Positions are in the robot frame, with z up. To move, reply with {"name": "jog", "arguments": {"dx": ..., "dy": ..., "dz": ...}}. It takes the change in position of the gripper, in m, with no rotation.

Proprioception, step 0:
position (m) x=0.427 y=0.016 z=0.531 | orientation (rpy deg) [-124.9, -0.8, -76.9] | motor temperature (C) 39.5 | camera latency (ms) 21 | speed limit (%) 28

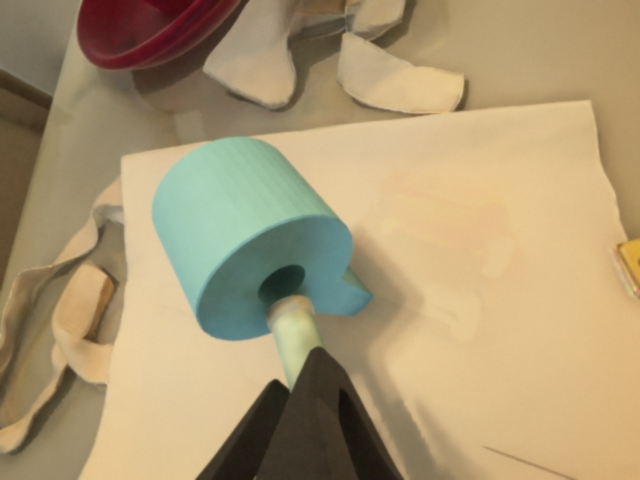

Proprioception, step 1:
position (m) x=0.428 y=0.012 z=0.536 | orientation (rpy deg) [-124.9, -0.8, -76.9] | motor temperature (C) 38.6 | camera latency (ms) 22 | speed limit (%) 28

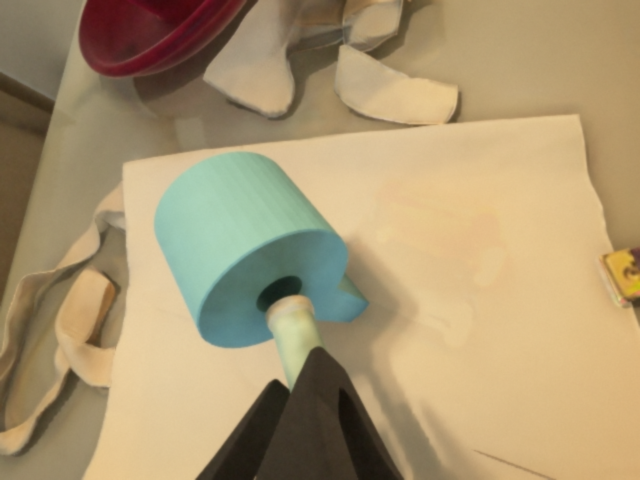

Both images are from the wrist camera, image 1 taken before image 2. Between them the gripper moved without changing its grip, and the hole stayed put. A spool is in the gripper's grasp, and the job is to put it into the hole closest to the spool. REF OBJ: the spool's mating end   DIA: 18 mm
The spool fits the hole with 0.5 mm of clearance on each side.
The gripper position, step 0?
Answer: x=0.427 y=0.016 z=0.531
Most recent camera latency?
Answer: 22 ms
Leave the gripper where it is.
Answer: {"name": "jog", "arguments": {"dx": 0.000, "dy": 0.000, "dz": 0.000}}
